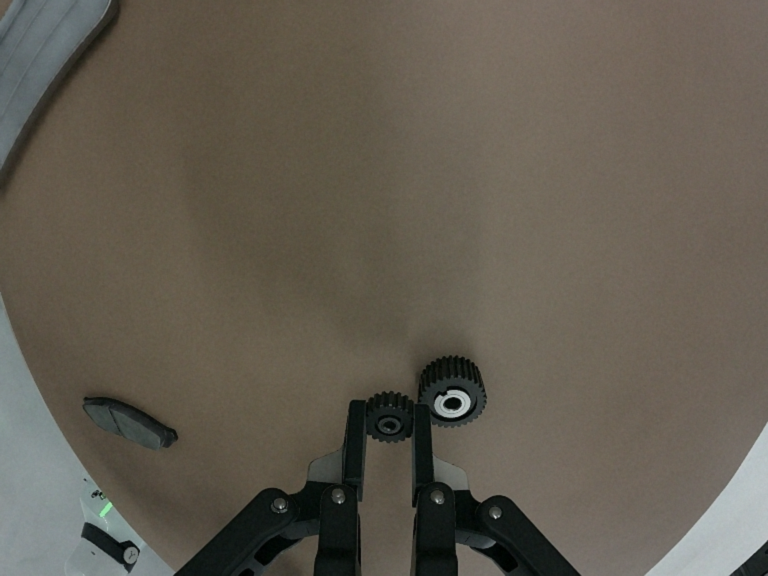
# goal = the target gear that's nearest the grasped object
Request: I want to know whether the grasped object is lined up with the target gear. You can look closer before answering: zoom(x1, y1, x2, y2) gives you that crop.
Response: zoom(210, 200, 510, 500)
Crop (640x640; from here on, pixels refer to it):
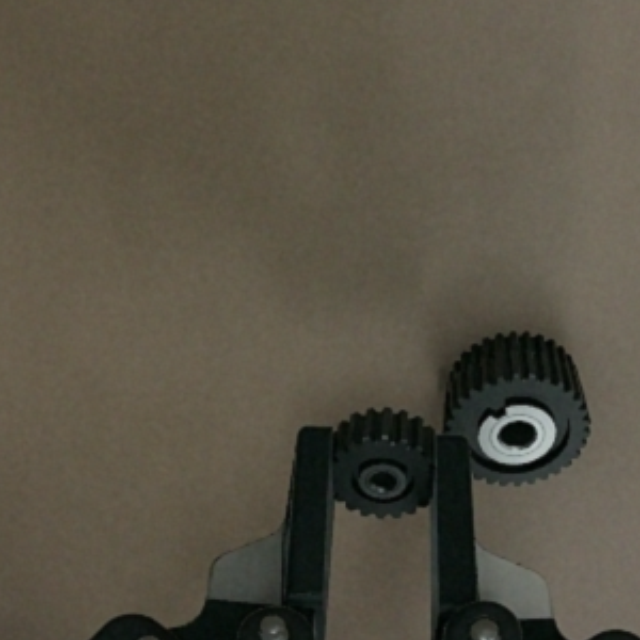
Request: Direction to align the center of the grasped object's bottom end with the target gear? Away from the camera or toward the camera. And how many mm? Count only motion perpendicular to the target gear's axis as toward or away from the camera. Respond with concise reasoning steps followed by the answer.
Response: Leading end at (385,449), target gear at (517,436)
Gap along the axis ≈ 11.6 mm
Pushed straight on, it lands at (389,413)
Its miss has a component of 24.4 px toward the camera
Scale that way ≈ 3.54 px/mm
Offset = 24.4 / 3.54 = 6.9 mm
Final answer: 6.9 mm away
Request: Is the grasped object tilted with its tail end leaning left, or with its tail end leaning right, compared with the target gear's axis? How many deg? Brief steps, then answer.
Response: Leading end at (385,449)
10 mm back along its center line: (382,482)
If it were straight, that would be at (381,483)
The difference has a component of 1.4 px right
At about 5.26 px/mm, that's 1.4 / 5.26 = 0.3 mm
Its tail end leans asin(0.3 / 10) = 2° that way, so its leading end points left
Final answer: 2° right
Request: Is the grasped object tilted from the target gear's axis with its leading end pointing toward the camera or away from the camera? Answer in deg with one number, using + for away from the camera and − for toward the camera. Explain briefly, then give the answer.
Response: Leading end at (385,449)
10 mm back along its center line: (382,482)
If it were straight, that would be at (381,483)
The difference has a component of 0.2 px toward the camera
At about 3.72 px/mm, that's 0.2 / 3.72 = 0.1 mm
Its tail end leans asin(0.1 / 10) = 1° that way, so its leading end points away from the camera
Final answer: 1
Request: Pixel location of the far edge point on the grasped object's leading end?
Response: (387,488)
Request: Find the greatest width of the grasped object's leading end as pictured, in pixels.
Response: 112
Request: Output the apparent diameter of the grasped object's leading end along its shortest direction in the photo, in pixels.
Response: 82
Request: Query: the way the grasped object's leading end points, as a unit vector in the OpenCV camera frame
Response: [0.07, -0.35, 0.93]
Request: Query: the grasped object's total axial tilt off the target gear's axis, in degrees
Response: 2
